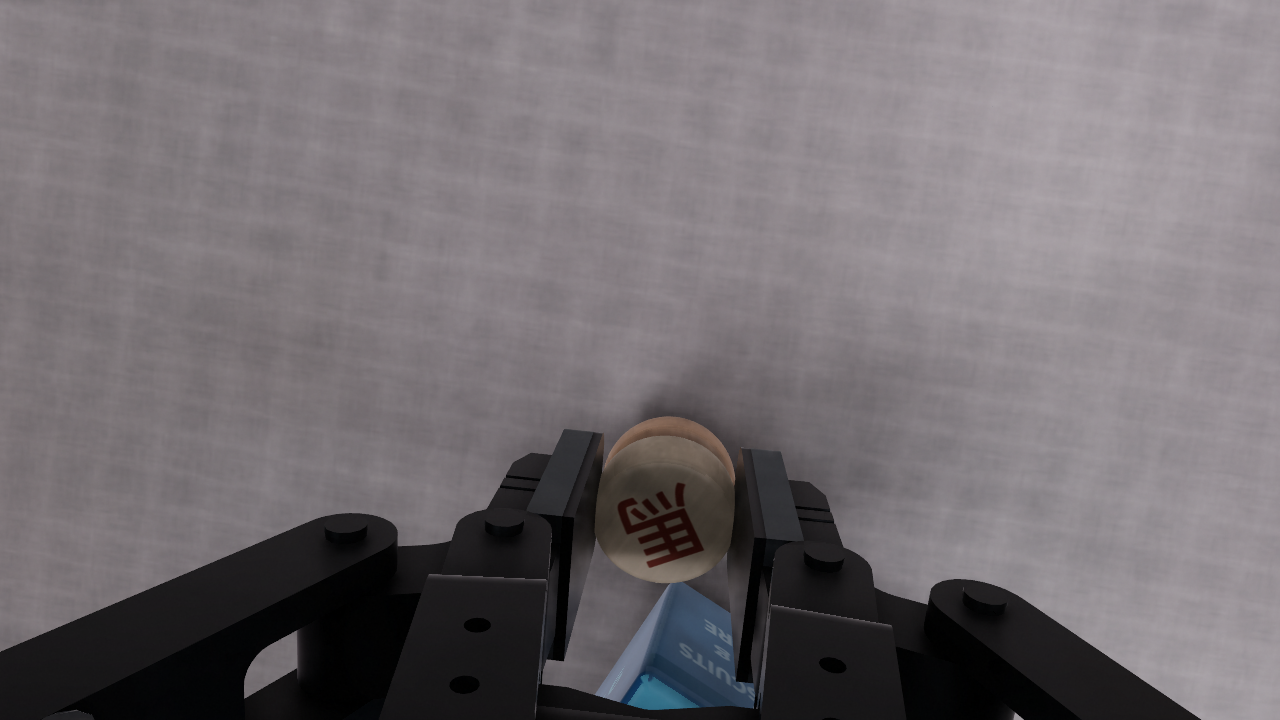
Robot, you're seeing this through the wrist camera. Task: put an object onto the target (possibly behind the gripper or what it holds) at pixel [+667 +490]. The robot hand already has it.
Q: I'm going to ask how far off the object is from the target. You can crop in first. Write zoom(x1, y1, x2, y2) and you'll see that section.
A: zoom(540, 360, 770, 590)
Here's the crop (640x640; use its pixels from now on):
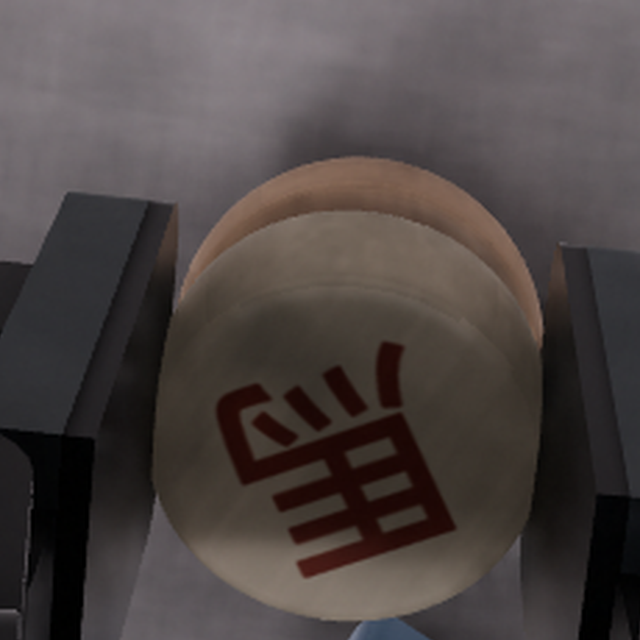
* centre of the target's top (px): (355, 362)
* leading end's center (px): (351, 374)
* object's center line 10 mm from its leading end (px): (343, 456)
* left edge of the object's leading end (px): (163, 369)
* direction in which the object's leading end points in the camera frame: [0.08, -0.36, 0.93]
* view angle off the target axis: 15°

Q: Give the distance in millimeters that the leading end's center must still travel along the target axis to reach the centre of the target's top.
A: Unclear from nearly end-on: roughly 3 to 21 mm. A side view would help.
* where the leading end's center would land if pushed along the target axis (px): (354, 354)
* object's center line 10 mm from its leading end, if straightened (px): (346, 417)
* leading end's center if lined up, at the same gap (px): (353, 382)

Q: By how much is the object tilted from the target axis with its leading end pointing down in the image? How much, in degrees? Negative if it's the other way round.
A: -15

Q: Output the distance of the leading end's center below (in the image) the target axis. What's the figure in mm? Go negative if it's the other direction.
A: -0.5
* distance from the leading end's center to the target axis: 0.5 mm
